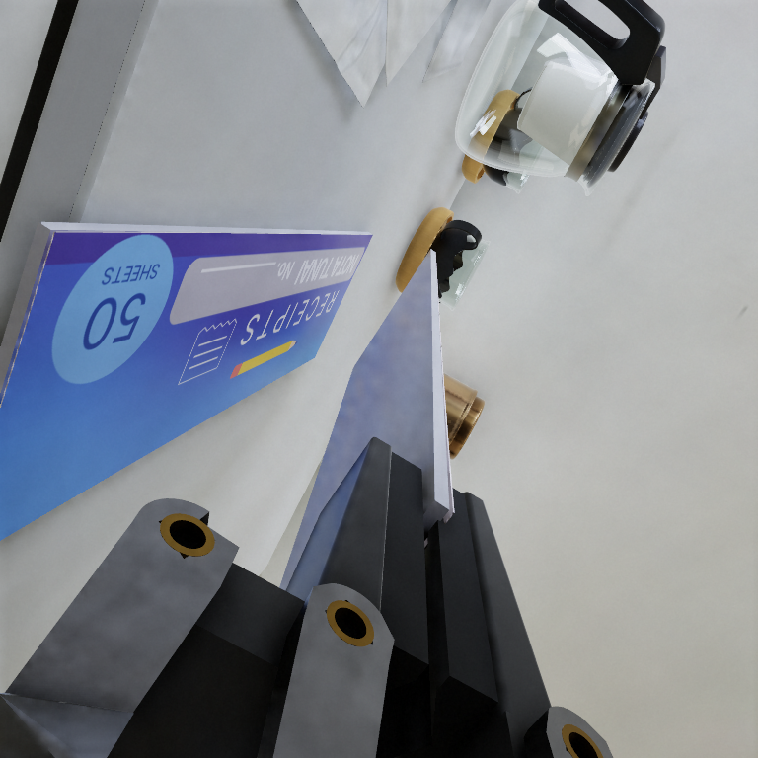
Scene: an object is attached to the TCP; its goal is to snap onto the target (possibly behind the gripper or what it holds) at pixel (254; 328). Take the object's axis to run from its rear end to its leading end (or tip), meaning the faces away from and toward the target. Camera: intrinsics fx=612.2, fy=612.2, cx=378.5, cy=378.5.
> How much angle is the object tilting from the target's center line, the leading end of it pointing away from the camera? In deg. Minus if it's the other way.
-13
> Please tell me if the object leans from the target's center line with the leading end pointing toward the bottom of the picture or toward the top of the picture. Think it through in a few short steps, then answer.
Leading end at x=370, y=395
10 mm back along its center line: x=391, y=407
If it were straight, that would be at x=391, y=407
The difference has a component of 0.8 px toward the bottom of the picture
At about 2.38 px/mm, that's 0.8 / 2.38 = 0.3 mm
Its rear end leans asin(0.3 / 10) = 2° that way, so its leading end points toward the top of the picture
=> Up
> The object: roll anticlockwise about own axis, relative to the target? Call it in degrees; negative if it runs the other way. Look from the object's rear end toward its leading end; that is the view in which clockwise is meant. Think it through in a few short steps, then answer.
Across its leading end, its midline runs from x=317, y=475 to x=431, y=306
Matched to the target, that would run from x=316, y=477 to x=431, y=304
So it's rolled about 3° anticlockwise
=> 3
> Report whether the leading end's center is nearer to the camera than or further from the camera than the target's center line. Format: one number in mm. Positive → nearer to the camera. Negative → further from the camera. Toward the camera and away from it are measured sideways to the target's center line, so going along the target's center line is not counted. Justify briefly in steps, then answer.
Leading end at x=370, y=395, target at x=254, y=328
Gap along the axis ≈ 61.6 mm
Pushed straight on, it lands at x=246, y=326
Its miss has a component of 8.2 px nearer to the camera
Scale that way ≈ 0.73 px/mm
Offset = 8.2 / 0.73 = 11.2 mm
=> 11.2
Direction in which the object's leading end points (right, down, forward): [-0.85, -0.52, -0.13]
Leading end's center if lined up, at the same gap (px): x=374, y=395
